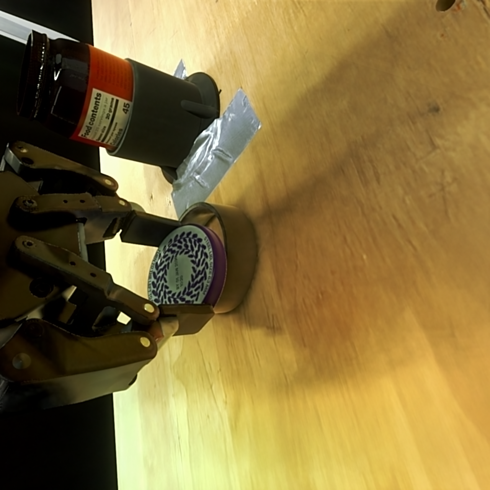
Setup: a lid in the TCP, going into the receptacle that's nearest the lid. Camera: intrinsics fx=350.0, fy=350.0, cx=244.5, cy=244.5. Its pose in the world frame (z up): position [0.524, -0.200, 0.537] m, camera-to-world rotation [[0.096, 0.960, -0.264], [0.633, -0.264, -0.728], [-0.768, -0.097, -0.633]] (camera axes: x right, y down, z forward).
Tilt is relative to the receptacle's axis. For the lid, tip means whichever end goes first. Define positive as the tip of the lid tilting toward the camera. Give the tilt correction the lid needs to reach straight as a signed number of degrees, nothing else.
9

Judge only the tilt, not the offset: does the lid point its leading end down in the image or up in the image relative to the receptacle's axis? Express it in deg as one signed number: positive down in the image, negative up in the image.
9

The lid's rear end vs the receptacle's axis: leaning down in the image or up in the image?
up

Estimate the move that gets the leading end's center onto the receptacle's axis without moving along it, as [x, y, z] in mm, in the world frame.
[-18.2, -21.9, 0.0]

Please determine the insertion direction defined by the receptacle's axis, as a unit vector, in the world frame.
[0.00, 0.00, -1.00]

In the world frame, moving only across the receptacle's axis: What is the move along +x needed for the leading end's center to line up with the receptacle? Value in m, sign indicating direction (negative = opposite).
-0.0182

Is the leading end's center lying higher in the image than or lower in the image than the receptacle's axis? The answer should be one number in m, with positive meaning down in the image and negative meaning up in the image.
0.0121

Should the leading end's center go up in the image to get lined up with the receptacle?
yes

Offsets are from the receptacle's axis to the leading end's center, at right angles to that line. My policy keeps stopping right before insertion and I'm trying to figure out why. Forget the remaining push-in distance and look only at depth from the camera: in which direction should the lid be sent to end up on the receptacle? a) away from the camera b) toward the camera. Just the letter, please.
a

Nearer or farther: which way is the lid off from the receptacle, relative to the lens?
Nearer
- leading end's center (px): (189,275)
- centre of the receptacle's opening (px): (194,258)
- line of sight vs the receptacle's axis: 59°
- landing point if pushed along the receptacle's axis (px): (212,276)
